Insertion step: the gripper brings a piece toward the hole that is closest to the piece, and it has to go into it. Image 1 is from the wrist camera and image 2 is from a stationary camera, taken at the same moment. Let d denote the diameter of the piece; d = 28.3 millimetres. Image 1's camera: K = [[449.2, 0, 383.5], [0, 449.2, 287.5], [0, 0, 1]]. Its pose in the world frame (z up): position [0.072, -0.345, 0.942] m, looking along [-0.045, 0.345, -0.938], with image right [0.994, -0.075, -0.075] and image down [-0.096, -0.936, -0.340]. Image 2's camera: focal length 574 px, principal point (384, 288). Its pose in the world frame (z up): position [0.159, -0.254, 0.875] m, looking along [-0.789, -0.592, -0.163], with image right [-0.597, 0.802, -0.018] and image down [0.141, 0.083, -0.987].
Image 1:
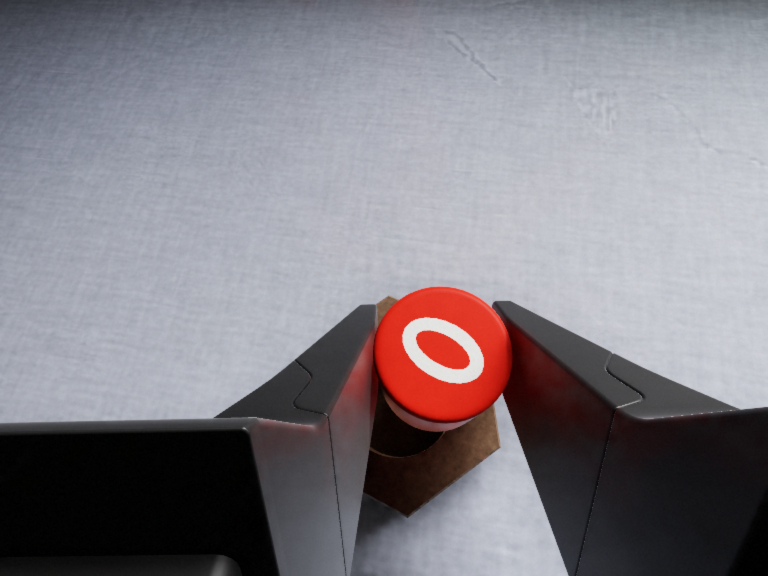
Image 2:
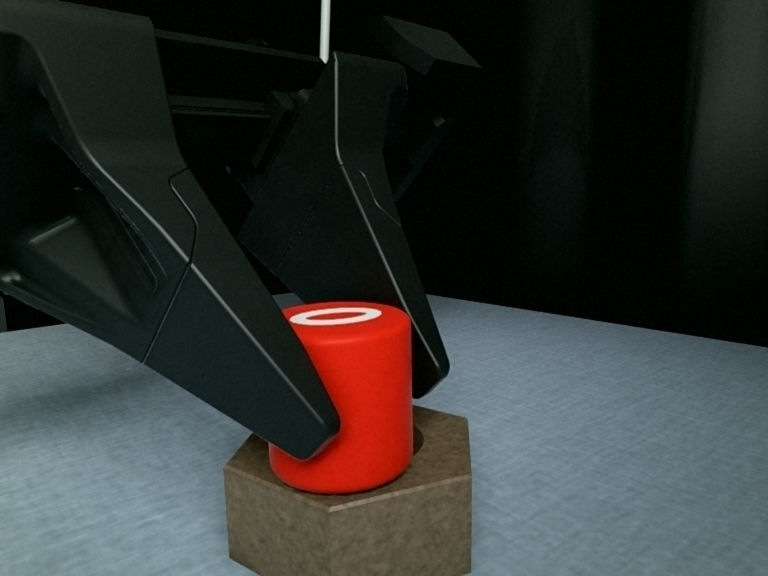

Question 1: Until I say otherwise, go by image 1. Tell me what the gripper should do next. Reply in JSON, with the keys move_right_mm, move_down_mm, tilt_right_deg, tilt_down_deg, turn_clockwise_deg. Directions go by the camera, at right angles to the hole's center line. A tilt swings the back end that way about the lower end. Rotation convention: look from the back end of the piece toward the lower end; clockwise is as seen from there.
{"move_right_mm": -9.7, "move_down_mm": 5.4, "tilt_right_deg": -2, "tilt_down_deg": 1, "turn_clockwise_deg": 0}
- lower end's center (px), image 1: (434, 375)
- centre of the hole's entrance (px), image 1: (397, 397)
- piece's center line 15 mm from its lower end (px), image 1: (437, 363)
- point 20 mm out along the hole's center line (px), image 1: (393, 386)
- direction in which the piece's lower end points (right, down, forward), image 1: [0.04, 0.36, 0.93]
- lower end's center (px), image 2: (342, 457)
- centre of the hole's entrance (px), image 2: (356, 438)
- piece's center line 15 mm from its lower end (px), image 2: (339, 387)
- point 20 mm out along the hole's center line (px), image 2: (353, 350)
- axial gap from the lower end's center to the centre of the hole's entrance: 1 mm
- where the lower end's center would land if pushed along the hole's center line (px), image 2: (342, 462)
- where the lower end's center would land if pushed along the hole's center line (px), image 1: (433, 375)

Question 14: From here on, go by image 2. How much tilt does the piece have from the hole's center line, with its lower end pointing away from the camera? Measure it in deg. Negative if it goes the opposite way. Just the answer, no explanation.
2

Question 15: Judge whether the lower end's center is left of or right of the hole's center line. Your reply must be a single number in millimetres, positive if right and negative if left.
-3

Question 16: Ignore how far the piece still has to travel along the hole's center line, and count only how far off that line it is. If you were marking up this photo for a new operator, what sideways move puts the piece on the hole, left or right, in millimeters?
Right, 3 mm
